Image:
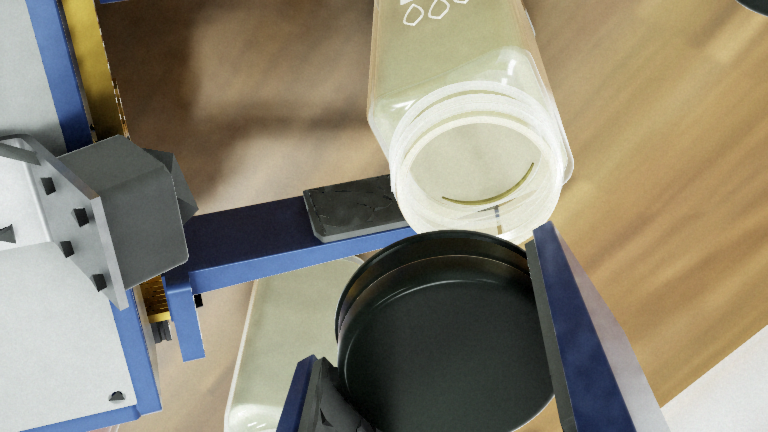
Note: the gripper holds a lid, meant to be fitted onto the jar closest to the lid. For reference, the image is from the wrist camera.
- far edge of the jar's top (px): [484, 255]
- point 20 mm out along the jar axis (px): [485, 243]
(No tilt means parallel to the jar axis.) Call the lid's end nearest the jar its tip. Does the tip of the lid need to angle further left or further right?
Further right
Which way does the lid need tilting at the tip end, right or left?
Right
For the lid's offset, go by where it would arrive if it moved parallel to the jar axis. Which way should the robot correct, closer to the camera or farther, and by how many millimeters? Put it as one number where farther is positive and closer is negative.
-4.7 mm
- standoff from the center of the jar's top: 3.69 cm
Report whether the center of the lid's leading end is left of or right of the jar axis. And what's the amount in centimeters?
0.87 cm left
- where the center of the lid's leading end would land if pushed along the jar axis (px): [440, 211]
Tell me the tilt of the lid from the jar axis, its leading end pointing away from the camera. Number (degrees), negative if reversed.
1
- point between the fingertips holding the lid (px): [458, 351]
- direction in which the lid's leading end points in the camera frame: [-0.02, -0.53, 0.85]
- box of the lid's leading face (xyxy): [334, 227, 559, 404]
